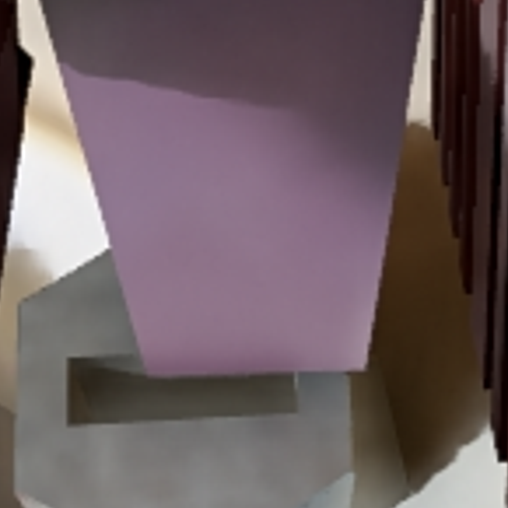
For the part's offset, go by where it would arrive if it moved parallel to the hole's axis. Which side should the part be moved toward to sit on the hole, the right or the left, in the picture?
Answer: left
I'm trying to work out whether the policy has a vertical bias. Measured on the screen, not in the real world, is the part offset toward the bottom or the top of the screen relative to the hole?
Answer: Top
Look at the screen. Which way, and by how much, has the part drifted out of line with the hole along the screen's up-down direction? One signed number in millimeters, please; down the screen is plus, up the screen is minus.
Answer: -3 mm
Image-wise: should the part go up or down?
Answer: Down
